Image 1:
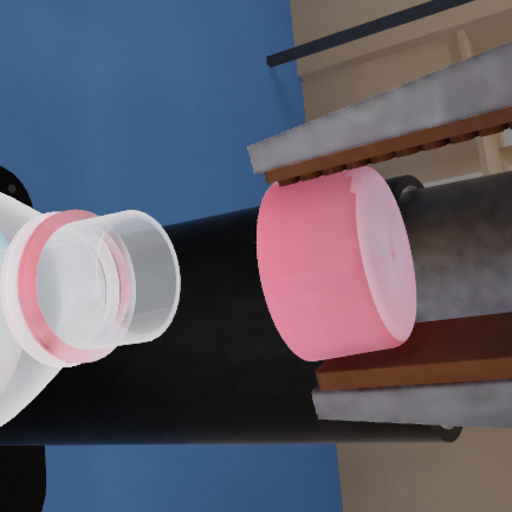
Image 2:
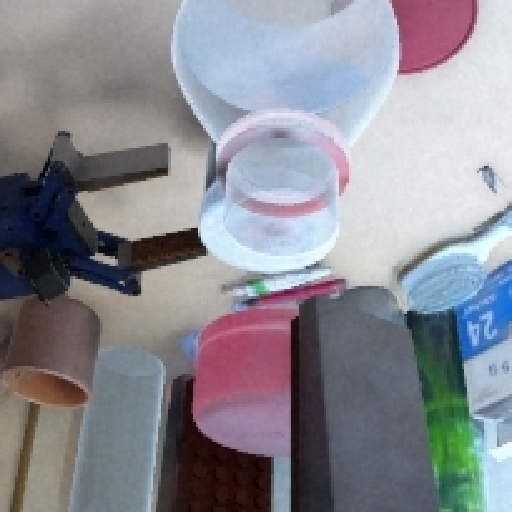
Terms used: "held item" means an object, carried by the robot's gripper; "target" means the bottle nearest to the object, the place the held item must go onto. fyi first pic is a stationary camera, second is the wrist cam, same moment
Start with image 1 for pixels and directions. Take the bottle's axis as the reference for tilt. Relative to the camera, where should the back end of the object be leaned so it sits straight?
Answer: Toward the camera
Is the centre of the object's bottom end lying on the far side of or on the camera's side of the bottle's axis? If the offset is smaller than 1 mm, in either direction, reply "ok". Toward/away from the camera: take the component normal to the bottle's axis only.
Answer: far side
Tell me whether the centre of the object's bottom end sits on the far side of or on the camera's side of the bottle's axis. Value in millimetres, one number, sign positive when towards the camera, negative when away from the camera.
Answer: -3
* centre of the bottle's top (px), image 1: (140, 274)
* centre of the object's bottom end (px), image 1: (298, 268)
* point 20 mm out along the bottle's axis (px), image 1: (224, 260)
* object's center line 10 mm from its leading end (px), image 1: (352, 258)
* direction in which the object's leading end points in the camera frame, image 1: [-0.88, 0.22, 0.42]
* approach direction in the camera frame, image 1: [-0.86, 0.20, 0.46]
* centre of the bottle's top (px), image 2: (281, 225)
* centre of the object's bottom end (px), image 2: (283, 349)
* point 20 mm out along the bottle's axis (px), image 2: (279, 302)
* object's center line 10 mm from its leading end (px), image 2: (279, 397)
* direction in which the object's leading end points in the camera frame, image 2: [0.05, -0.72, 0.69]
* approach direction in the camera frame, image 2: [0.01, -0.73, 0.68]
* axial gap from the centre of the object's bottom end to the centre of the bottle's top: 33 mm
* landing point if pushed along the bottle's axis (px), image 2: (285, 213)
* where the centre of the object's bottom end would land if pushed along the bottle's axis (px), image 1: (151, 291)
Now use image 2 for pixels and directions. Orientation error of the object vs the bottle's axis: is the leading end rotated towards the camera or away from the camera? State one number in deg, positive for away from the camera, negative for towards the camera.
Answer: 1
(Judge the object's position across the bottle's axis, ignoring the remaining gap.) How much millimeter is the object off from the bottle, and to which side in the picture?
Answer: 1 mm to the right
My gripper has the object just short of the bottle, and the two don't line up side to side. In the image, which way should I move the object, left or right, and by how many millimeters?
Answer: Left, 1 mm
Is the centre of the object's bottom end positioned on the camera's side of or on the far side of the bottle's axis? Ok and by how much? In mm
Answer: 4 mm to the camera's side
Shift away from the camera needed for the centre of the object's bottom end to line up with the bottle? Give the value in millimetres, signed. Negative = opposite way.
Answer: 4
